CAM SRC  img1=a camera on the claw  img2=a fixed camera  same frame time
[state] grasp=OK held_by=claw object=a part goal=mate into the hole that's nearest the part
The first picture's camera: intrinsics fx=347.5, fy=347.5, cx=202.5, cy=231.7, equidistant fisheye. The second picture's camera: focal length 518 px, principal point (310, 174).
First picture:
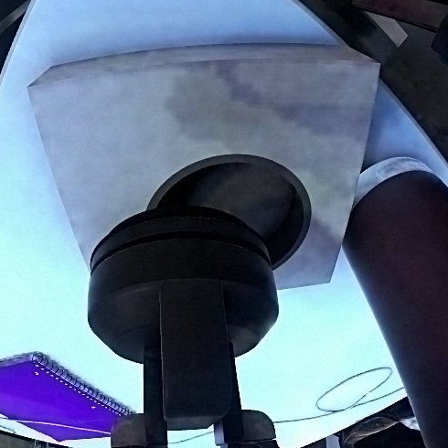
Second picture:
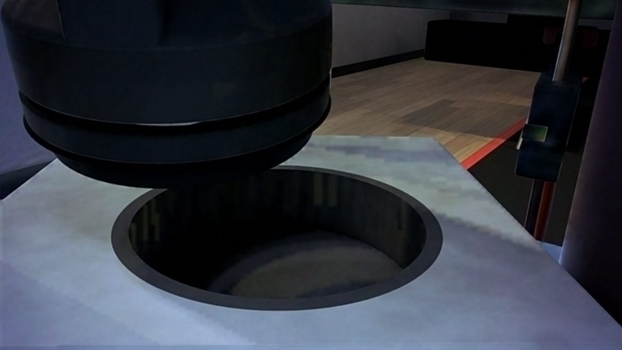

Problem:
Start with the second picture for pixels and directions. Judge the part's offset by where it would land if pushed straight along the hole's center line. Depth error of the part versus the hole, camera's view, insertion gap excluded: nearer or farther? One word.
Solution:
farther
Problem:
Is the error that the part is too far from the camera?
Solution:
Yes
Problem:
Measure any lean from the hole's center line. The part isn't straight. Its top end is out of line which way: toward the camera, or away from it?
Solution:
toward
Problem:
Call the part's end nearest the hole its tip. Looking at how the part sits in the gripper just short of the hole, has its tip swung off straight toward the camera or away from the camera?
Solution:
Its tip has swung 11° away from the camera.
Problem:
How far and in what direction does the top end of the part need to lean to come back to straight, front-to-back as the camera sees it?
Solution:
11° away from the camera
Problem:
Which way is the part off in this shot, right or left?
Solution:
It's off to the left.
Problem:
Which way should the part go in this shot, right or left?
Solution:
It should go right.
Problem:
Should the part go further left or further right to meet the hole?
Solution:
right
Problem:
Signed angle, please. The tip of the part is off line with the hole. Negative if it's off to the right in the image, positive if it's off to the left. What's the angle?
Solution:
-2°
